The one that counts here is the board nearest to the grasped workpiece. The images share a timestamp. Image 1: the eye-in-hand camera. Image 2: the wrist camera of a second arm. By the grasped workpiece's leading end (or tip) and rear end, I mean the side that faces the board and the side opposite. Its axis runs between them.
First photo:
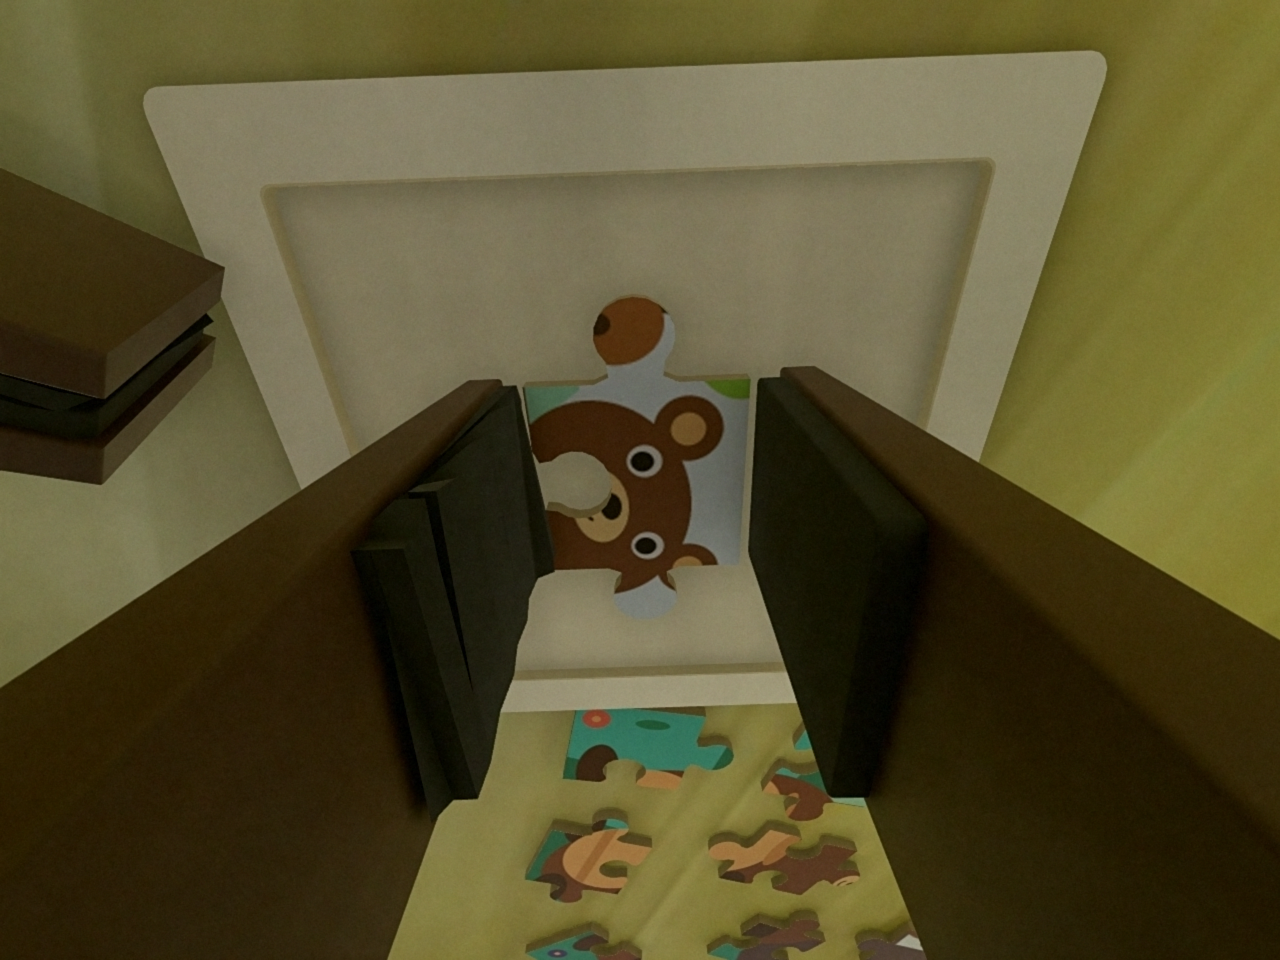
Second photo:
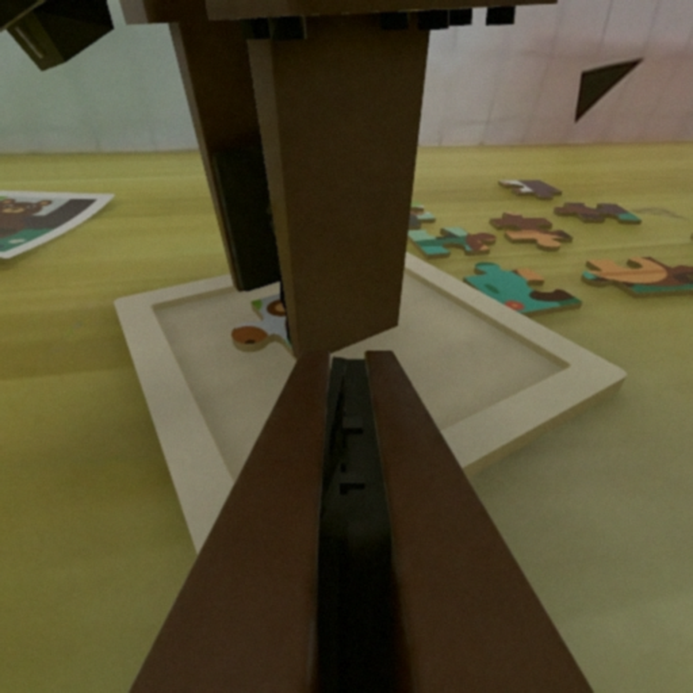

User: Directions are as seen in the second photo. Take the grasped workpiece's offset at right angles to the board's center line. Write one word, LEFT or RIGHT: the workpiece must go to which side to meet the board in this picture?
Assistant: RIGHT

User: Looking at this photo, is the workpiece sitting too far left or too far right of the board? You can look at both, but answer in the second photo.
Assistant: It's sitting too far left.

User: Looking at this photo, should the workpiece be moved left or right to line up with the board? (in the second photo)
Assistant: It should be moved right.

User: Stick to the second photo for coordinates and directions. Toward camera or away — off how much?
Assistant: 2.8 mm toward the camera.

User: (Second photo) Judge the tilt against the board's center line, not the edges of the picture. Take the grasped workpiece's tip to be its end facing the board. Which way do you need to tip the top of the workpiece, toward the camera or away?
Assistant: away
